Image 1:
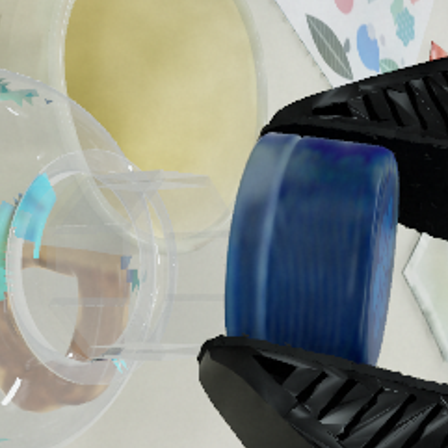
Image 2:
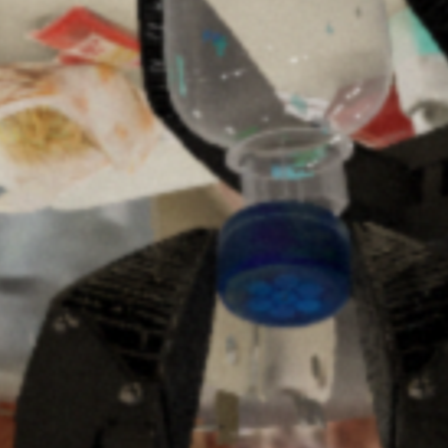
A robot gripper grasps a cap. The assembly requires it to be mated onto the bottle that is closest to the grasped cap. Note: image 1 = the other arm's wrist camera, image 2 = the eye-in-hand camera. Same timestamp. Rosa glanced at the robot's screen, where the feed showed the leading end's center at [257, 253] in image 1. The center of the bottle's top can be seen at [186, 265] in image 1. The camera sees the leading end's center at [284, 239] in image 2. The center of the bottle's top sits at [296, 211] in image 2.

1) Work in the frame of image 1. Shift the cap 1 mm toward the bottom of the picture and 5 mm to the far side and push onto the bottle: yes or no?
No. That move goes the wrong way. Swing the cap's back end 7.6 degrees toward the top of the picture and 21.8 degrees to the near side, pivoting on its leading end. Move the cap 1 mm toward the bottom of the picture and 5 mm to the near side. Then guide it straight on.
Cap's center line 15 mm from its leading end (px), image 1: [371, 265]
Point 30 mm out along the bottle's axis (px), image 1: [392, 260]
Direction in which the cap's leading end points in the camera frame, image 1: [-0.98, -0.11, 0.18]
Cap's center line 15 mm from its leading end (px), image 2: [284, 291]
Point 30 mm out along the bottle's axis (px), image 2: [311, 331]
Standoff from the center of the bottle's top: 8 mm
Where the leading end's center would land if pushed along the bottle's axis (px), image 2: [280, 209]
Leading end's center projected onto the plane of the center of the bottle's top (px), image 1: [209, 254]
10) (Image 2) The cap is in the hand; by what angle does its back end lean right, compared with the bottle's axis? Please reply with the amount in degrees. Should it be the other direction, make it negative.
-5.0
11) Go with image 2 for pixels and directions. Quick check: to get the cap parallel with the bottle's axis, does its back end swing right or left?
Right
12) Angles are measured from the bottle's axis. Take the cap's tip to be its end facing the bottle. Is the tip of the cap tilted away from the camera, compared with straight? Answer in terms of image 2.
Yes
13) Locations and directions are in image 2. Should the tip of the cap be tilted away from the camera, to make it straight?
No
